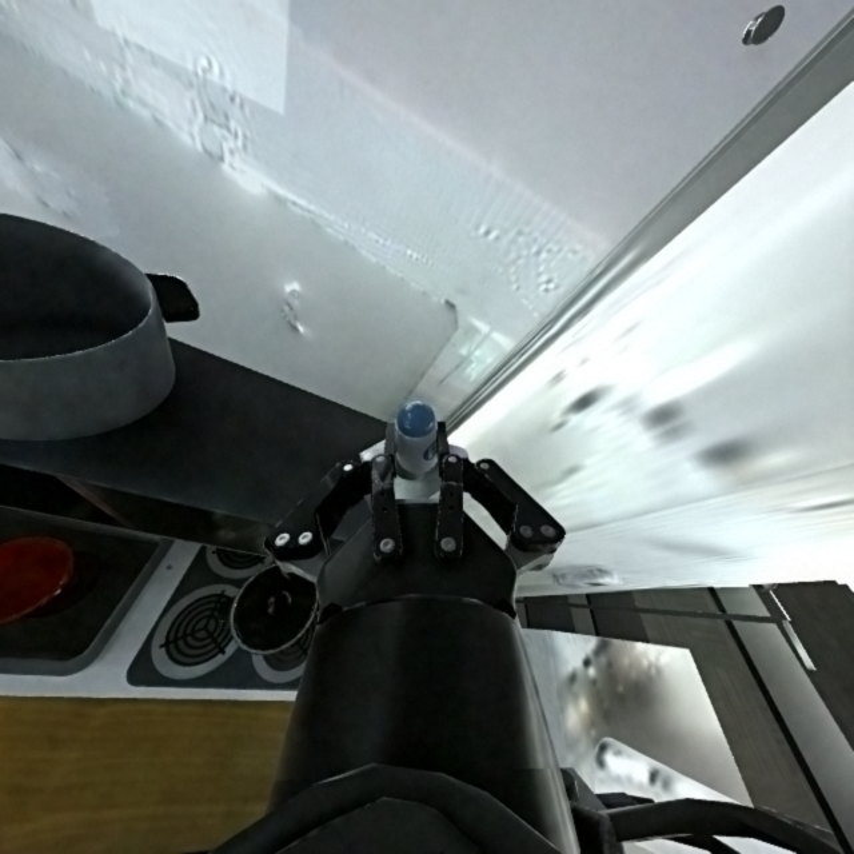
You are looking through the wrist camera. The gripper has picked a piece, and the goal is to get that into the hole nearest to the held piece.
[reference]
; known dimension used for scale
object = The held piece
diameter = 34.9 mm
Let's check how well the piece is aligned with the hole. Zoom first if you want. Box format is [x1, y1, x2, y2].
[350, 350, 500, 500]
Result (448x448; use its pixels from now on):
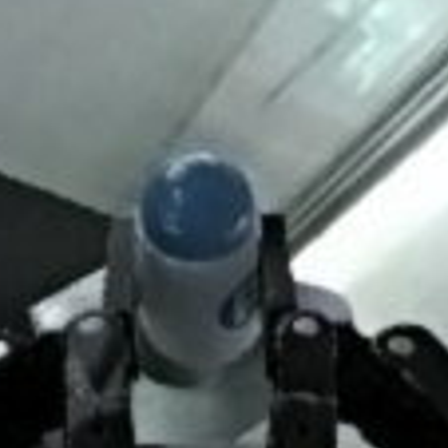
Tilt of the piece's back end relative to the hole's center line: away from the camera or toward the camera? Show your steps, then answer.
If it were straight, the piece would be seen about 38° from end-on
It's seen about 32° from end-on
Its back end leans 38 - 32 = 6° toward the camera, so its leading end points away from the camera
So: toward
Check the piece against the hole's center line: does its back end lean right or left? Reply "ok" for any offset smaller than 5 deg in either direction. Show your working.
Leading end at (203, 315)
50 mm back along its center line: (197, 203)
If it were straight, that would be at (200, 187)
The difference has a component of 3.5 px left
At about 4.22 px/mm, that's 3.5 / 4.22 = 0.8 mm
Its back end leans asin(0.8 / 50) = 1° that way, so its leading end points right
So: ok
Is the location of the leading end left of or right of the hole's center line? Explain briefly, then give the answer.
Leading end at (203, 315), hole at (186, 335)
Gap along the axis ≈ 6.3 mm
Pushed straight in, it lands at (203, 328)
Its miss has a component of 17.0 px right
Scale that way ≈ 3.44 px/mm
Offset = 17.0 / 3.44 = 4.9 mm
So: right
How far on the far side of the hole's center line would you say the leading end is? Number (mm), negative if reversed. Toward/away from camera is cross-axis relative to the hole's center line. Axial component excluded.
2.1
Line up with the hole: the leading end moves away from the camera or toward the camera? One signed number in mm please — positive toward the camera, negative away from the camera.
2.1
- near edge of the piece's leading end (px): (205, 369)
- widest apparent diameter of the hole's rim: 123 px
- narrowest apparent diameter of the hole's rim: 100 px
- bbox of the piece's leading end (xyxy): [143, 267, 262, 368]
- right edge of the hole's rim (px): (247, 333)
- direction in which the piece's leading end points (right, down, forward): [0.00, 0.62, 0.79]
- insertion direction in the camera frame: [-0.01, 0.69, 0.72]
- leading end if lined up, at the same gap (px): (185, 322)
